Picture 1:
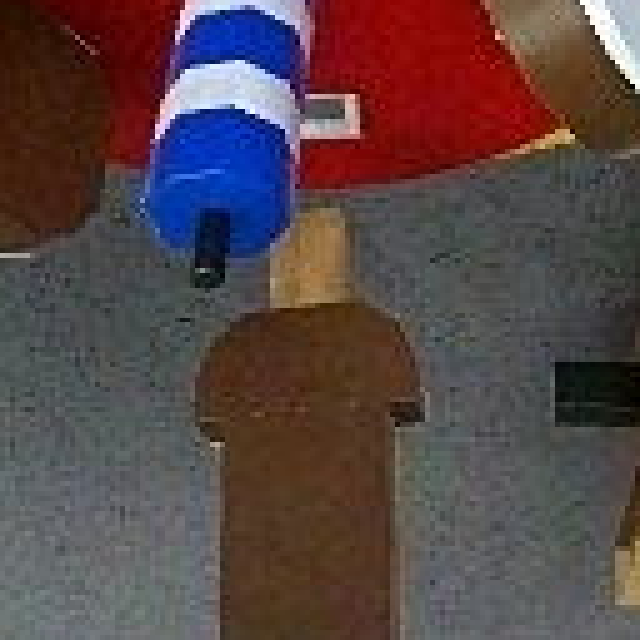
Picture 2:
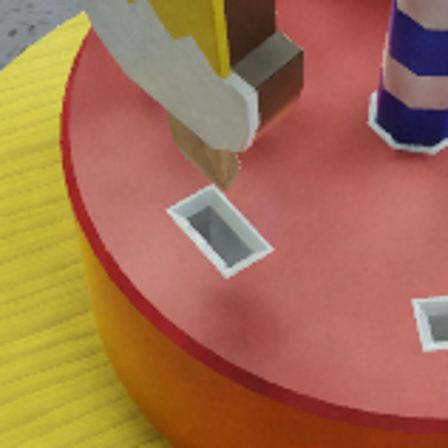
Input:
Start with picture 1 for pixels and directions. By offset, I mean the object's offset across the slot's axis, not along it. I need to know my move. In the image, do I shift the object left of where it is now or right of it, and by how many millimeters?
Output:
Left of it, 1.7 mm
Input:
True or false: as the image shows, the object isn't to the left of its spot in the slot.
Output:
True
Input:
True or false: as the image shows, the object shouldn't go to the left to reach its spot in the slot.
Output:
False
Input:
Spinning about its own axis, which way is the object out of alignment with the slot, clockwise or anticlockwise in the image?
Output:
It's out anticlockwise.
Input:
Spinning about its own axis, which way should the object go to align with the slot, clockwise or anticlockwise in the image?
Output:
It should go clockwise.
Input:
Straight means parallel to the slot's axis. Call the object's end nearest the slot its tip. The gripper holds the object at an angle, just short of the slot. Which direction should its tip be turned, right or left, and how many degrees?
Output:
Right, 4 degrees
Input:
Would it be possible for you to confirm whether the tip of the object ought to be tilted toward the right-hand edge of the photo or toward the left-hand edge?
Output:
It ought to be tilted toward the right-hand edge.
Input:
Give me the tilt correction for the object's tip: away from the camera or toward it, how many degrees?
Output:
Away from the camera, 7°
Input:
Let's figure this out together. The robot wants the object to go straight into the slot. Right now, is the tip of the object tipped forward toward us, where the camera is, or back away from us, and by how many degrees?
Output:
Forward toward us, 7 degrees.
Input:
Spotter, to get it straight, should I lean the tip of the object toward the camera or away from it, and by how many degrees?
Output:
Away from the camera, 7°
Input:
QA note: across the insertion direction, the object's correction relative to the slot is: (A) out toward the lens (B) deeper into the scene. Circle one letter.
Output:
A
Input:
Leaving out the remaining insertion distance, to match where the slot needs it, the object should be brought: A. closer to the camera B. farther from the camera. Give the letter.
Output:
A
